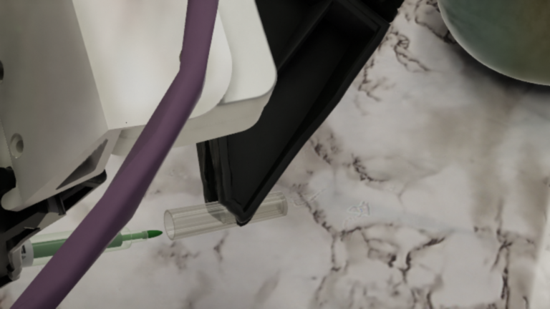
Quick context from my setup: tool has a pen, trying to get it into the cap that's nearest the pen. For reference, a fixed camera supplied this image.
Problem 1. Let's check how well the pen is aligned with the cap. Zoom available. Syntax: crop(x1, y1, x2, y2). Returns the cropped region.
crop(90, 170, 190, 270)
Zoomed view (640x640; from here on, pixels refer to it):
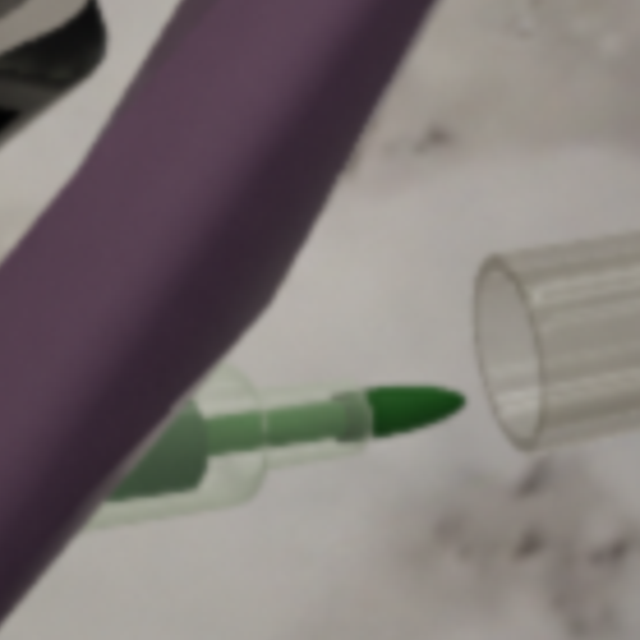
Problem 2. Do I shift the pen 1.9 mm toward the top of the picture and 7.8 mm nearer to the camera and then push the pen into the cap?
No. Tilt the pen's rear end 2.7° toward the bottom of the picture and 8.0° further from the camera, pivoting on its leading end. Then make that move, and slide it straight in.
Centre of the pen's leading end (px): [465, 400]
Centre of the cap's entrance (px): [509, 354]
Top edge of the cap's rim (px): [493, 272]
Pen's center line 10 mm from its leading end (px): [291, 425]
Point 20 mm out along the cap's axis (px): [138, 427]
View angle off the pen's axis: 63.6°
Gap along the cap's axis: 0.2 mm
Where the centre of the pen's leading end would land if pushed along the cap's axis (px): [468, 399]
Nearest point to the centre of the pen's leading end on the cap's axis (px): [506, 355]
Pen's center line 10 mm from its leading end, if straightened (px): [283, 436]
